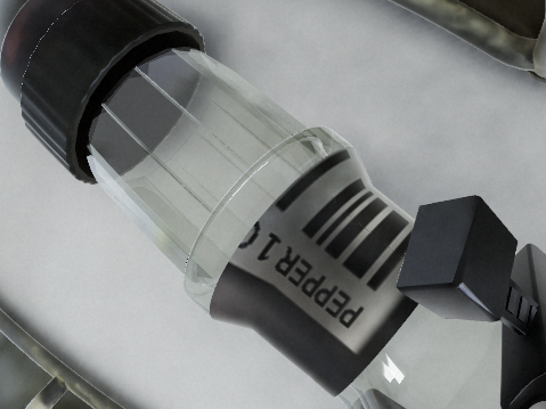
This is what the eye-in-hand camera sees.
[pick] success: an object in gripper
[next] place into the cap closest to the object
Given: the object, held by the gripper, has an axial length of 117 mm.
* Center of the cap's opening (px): (141, 107)
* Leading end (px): (153, 118)
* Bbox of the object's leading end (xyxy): [85, 46, 214, 185]
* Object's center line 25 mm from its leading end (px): (226, 184)
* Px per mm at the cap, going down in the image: 4.4
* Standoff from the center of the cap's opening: 4.7 mm

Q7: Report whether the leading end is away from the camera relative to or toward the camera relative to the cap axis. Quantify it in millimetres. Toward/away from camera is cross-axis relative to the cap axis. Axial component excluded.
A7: 0.3 mm toward

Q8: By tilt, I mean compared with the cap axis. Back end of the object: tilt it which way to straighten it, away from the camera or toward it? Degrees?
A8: Away from the camera, 8°
